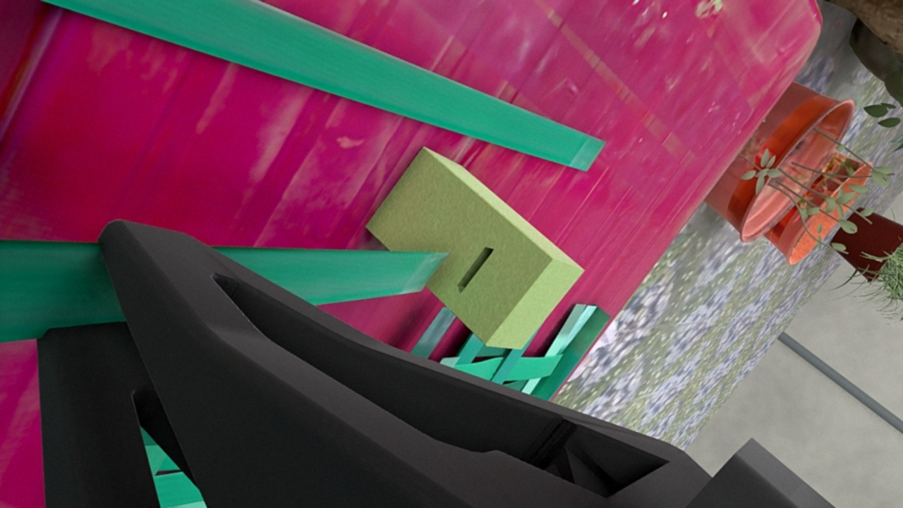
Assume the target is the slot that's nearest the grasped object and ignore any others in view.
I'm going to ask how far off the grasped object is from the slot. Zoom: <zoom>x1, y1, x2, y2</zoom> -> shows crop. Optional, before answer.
<zoom>310, 190, 520, 400</zoom>
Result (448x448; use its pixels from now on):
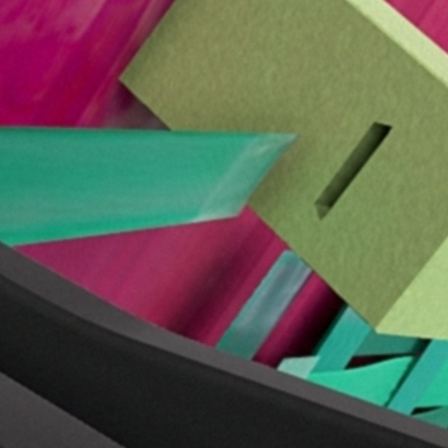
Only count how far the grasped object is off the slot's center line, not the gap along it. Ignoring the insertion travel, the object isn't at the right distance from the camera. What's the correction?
Bring it closer to the camera.
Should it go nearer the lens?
Yes
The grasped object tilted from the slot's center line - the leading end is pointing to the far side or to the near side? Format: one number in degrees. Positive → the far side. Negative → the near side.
+14
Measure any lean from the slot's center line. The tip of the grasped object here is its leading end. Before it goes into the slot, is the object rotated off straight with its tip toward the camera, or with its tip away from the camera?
It's rotated with its tip away from the camera.
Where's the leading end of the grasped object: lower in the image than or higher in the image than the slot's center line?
lower
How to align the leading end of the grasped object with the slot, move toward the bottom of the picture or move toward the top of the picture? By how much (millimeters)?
up, 3.9 mm
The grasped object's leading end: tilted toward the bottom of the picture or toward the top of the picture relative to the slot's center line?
up
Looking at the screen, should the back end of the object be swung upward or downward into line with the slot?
upward
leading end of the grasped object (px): [267, 174]
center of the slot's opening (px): [350, 168]
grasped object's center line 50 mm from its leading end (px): [141, 179]
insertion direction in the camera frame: [0.47, 0.14, 0.87]
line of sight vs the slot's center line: 28°
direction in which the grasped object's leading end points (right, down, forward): [0.28, 0.01, 0.96]
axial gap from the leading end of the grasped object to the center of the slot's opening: 2.6 mm
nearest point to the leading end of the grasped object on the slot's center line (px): [342, 166]
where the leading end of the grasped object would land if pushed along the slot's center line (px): [276, 176]
